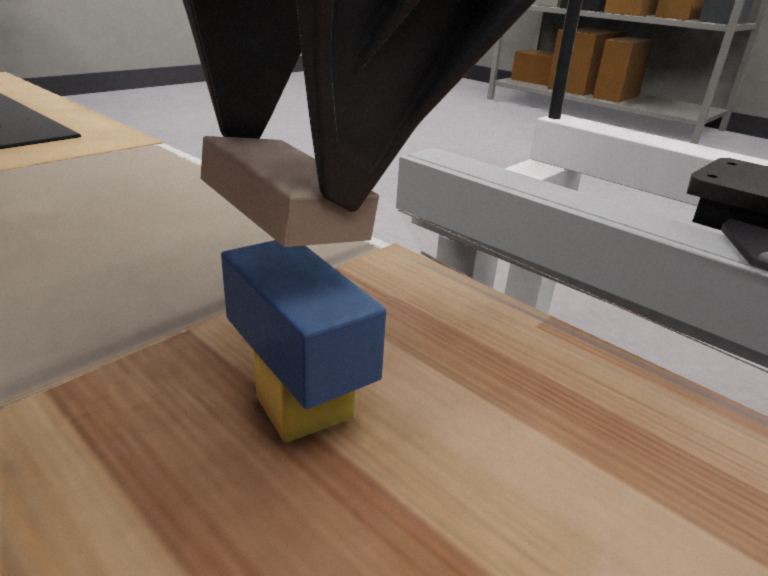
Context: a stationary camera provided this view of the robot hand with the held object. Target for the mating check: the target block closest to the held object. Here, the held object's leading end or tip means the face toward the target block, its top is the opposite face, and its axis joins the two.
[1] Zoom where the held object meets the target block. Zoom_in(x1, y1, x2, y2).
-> zoom_in(130, 60, 460, 390)
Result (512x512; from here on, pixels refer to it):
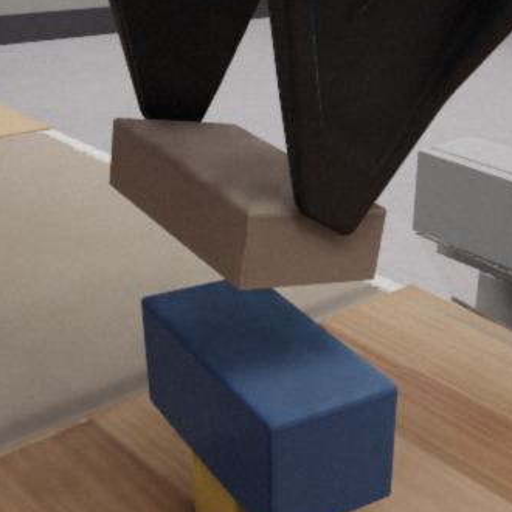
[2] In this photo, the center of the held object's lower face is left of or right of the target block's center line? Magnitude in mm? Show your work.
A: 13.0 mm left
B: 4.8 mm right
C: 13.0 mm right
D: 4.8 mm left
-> Leading end at (232, 228), target block at (260, 336)
Gap along the axis ≈ 21.0 mm
Pushed straight on, it lands at (236, 323)
Its miss has a component of 23.9 px left
Scale that way ≈ 4.94 px/mm
Offset = 23.9 / 4.94 = 4.8 mm
Final answer: D
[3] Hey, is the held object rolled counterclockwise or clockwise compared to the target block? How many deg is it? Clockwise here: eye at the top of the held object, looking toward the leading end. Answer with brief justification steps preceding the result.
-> Across its leading end, its midline runs from (165, 230) to (294, 226)
Matched to the target block, that would run from (165, 230) to (294, 226)
So it's rolled about 0°
Final answer: 0°
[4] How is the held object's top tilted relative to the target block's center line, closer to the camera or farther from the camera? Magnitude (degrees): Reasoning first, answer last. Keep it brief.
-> If it were straight, the held object would be seen about 68° from end-on
It's seen about 72° from end-on
Its top leans 72 - 68 = 4° farther from the camera, so its leading end points closer to the camera
Final answer: farther, 4°
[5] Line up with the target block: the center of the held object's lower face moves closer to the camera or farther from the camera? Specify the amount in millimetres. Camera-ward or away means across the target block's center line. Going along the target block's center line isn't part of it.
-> closer, 6.1 mm
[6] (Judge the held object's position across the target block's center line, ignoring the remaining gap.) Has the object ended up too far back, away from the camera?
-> Yes
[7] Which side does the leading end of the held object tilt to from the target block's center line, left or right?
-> left
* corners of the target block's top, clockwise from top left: (137, 296), (254, 270), (402, 382), (269, 426)
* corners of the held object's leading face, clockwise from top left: (107, 183), (228, 183), (376, 280), (238, 291)
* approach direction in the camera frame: [-0.06, 0.87, 0.49]
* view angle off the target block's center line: 62°
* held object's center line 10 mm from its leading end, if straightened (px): (231, 179)
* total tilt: 9°
